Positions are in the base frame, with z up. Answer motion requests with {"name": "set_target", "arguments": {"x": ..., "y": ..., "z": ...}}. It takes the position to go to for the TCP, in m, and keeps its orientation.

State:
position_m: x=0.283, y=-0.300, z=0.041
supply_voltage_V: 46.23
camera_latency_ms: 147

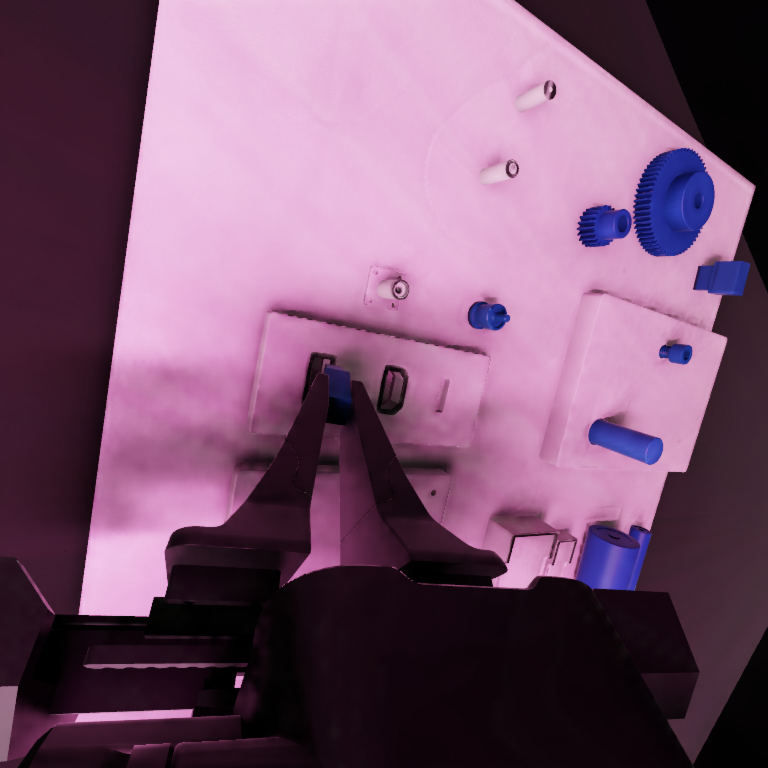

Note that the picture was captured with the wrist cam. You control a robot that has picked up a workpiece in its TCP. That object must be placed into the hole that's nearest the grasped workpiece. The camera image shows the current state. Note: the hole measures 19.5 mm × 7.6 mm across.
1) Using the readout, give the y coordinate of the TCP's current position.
-0.300 m

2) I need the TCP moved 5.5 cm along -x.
{"name": "set_target", "arguments": {"x": 0.228, "y": -0.300, "z": 0.041}}
